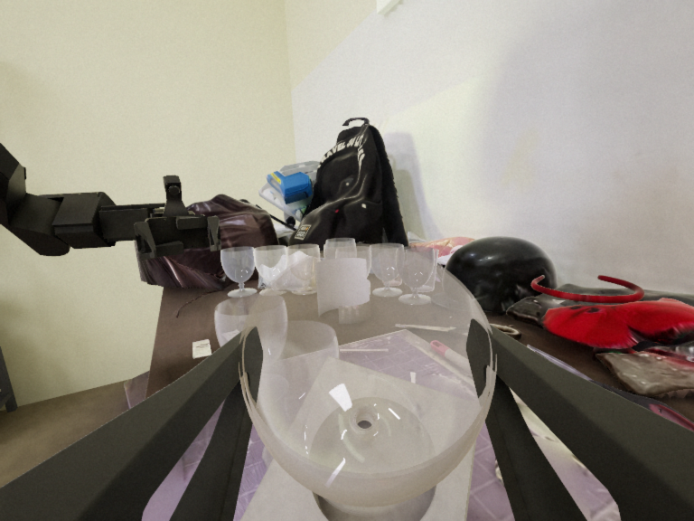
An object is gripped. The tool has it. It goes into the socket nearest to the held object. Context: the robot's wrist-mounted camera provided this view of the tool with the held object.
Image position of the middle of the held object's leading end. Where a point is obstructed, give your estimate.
[364, 436]
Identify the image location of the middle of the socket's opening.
[371, 458]
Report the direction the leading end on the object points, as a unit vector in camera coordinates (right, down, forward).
[0.04, 0.68, 0.73]
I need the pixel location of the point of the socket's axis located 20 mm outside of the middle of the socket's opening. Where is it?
[369, 442]
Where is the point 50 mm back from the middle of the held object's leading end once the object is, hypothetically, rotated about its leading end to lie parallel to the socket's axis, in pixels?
[356, 386]
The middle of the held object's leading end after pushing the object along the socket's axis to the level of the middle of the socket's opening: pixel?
[366, 444]
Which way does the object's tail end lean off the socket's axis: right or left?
right
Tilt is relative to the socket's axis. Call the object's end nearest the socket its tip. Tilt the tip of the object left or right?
Right
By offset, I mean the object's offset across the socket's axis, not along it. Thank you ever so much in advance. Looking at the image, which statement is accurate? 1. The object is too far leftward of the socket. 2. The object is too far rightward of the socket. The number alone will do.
1
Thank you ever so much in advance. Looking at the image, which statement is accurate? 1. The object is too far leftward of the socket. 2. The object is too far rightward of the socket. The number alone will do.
1
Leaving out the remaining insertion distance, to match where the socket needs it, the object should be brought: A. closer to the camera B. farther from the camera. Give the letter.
A
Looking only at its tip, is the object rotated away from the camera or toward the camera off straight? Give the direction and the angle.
Away from the camera, 8°
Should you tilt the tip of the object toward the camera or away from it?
toward
